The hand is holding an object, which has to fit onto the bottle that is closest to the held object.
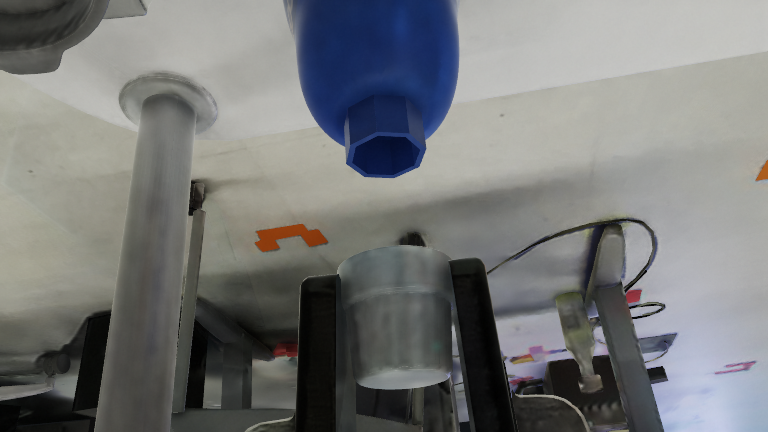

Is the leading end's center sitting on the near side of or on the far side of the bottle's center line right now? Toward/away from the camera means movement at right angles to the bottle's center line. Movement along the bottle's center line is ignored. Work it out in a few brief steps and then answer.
Leading end at (395, 268), bottle at (385, 156)
Gap along the axis ≈ 30.4 mm
Pushed straight on, it lands at (385, 152)
Its miss has a component of 4.2 px to the near side
Scale that way ≈ 2.49 px/mm
Offset = 4.2 / 2.49 = 1.7 mm
Answer: Near side
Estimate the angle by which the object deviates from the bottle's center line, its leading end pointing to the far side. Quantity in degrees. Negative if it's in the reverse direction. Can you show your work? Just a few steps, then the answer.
If it were straight, the object would be seen about 65° from end-on
It's seen about 68° from end-on
Its tail end leans 68 - 65 = 3° to the far side, so its leading end points to the near side
Answer: -3
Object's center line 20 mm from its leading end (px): (402, 362)
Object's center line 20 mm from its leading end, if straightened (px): (403, 360)
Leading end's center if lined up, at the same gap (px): (395, 271)
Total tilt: 4°
